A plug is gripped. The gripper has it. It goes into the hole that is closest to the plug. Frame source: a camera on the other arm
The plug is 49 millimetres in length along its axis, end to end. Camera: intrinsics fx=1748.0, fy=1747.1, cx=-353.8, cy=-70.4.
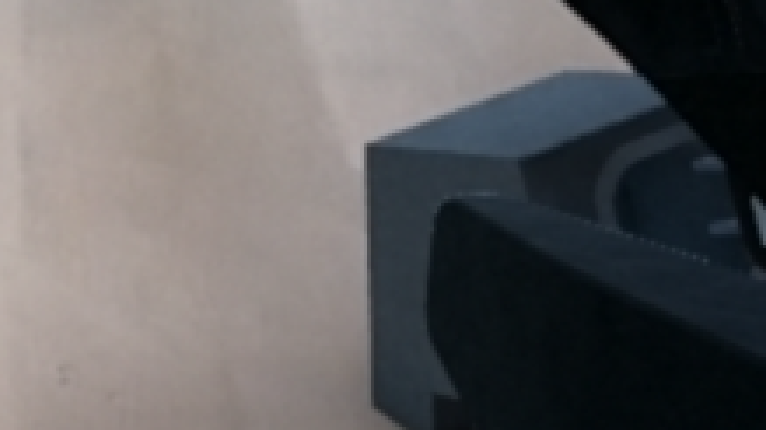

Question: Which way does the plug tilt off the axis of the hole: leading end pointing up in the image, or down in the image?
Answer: down
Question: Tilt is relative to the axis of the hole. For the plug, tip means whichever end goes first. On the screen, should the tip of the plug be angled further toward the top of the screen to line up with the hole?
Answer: Yes
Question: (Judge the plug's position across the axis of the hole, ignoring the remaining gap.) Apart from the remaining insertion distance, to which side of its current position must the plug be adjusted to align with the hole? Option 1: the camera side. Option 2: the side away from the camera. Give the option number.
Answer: 2
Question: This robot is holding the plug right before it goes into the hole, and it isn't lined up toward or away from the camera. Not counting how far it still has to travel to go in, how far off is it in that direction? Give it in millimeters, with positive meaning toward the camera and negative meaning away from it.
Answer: +2 mm
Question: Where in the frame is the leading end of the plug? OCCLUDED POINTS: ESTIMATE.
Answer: (707, 194)
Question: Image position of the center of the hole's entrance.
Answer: (685, 227)
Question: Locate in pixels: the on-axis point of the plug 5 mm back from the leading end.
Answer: (730, 194)
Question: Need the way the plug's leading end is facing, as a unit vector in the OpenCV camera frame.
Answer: [-0.31, 0.14, 0.94]
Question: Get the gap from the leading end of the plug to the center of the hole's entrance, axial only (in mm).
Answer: 7
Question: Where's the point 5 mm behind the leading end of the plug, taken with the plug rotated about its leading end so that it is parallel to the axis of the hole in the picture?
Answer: (729, 197)
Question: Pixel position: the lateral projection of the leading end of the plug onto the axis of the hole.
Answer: (715, 231)
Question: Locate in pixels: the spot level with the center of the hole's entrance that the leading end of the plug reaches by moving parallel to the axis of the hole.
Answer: (678, 191)
